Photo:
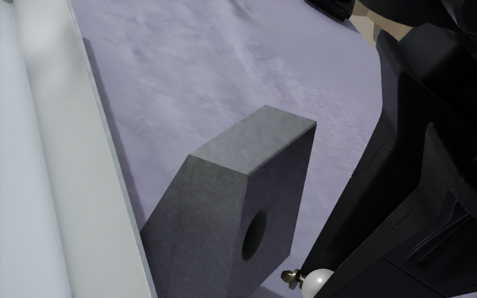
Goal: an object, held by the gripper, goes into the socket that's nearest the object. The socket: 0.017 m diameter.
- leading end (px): (281, 274)
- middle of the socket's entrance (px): (254, 235)
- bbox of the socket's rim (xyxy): [242, 209, 266, 260]
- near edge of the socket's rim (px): (246, 231)
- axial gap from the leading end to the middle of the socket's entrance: 11.2 mm
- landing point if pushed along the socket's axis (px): (249, 261)

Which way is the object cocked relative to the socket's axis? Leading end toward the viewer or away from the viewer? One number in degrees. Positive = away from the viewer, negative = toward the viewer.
1

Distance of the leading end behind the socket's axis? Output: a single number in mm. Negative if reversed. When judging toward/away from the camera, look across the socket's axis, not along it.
5.0

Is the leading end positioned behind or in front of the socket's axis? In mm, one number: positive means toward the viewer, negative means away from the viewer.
-5.0
